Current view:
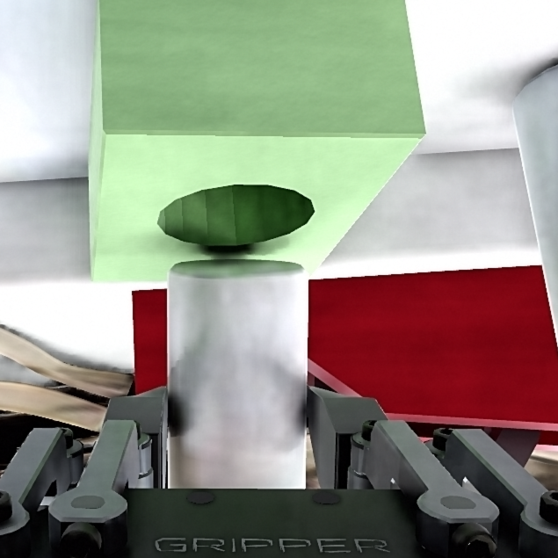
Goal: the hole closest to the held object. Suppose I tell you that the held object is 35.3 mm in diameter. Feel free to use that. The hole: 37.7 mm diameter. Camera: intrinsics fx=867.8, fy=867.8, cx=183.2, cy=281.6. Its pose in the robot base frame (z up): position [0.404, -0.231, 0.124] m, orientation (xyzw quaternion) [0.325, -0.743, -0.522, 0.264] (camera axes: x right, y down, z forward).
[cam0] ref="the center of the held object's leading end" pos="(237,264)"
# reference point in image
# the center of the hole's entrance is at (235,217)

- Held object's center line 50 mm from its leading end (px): (236,454)
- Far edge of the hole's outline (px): (237,245)
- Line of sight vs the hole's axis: 68 deg
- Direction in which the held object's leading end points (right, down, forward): [0.00, -0.99, -0.11]
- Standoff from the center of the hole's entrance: 7 mm
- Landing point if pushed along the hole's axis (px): (235,237)
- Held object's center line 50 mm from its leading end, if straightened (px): (252,462)
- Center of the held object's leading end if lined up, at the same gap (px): (237,245)
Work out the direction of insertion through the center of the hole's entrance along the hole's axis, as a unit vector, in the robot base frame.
[0.00, 0.00, -1.00]
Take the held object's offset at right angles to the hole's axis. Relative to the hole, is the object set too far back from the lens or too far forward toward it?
Too far back from the lens, 13 mm.
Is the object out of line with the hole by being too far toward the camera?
No
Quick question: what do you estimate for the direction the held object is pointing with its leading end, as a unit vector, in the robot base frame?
[0.29, -0.31, -0.91]
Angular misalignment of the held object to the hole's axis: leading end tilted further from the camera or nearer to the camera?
Nearer
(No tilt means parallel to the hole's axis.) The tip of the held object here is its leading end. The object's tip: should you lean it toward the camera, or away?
away
